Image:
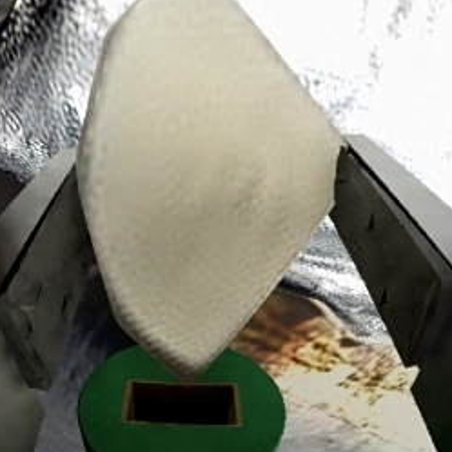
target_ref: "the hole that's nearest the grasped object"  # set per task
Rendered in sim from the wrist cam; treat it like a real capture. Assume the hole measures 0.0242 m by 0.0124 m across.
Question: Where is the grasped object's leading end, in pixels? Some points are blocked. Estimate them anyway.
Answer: x=181, y=367
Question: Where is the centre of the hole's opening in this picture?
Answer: x=181, y=403
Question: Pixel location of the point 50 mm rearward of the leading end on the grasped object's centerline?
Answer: x=188, y=136
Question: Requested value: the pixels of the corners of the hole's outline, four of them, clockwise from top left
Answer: x=132, y=381, x=233, y=385, x=237, y=424, x=125, y=420
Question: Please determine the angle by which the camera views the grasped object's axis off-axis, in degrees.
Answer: 43°
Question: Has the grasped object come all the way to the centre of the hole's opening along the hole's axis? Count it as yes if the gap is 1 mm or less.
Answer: no
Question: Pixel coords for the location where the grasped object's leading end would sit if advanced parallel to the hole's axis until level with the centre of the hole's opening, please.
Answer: x=179, y=404
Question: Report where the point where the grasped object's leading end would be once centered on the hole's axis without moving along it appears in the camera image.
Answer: x=183, y=366
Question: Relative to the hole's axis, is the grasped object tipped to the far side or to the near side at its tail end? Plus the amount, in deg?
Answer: 0°
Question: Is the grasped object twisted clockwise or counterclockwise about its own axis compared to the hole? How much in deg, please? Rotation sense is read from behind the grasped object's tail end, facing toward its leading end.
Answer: counterclockwise, 18°
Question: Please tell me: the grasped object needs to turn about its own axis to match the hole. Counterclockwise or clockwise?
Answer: clockwise
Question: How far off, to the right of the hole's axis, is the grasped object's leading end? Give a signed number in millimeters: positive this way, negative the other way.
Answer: -0.5
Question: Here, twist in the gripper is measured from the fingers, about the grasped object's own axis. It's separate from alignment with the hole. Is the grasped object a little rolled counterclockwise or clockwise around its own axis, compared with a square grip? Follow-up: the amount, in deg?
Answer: counterclockwise, 18°
